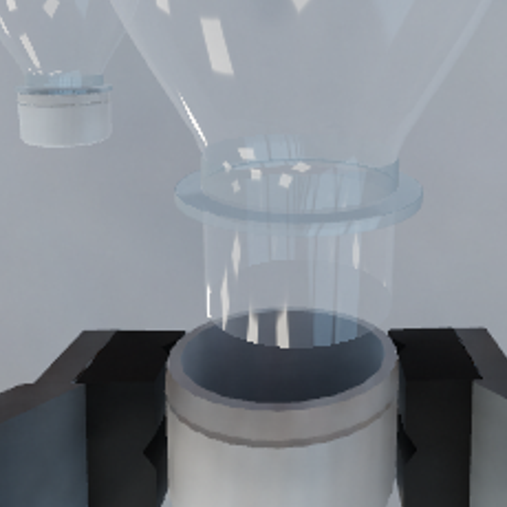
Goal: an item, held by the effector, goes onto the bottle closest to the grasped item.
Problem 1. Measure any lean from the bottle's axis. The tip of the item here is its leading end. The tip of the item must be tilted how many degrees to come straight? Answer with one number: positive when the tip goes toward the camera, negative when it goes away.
+7°

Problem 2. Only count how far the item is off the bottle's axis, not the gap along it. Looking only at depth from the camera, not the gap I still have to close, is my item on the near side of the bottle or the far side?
It's on the near side.
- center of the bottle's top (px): [300, 197]
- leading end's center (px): [284, 348]
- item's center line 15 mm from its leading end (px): [283, 455]
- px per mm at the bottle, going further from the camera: 2.1
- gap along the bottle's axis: 20.5 mm
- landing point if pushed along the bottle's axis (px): [285, 204]
